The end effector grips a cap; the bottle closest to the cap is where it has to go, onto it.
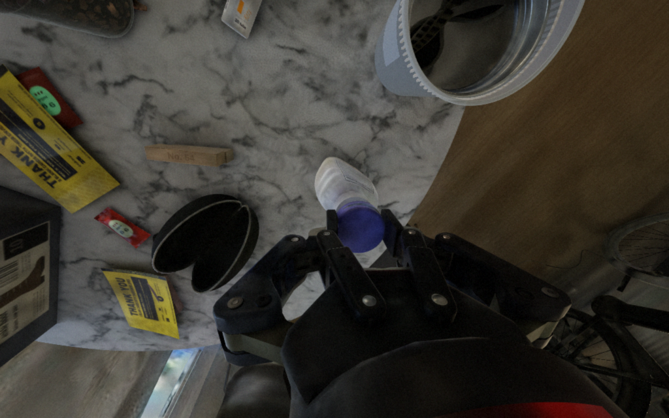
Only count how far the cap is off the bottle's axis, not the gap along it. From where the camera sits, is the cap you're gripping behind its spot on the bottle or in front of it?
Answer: In front
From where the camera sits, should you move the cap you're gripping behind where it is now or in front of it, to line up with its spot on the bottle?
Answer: Behind
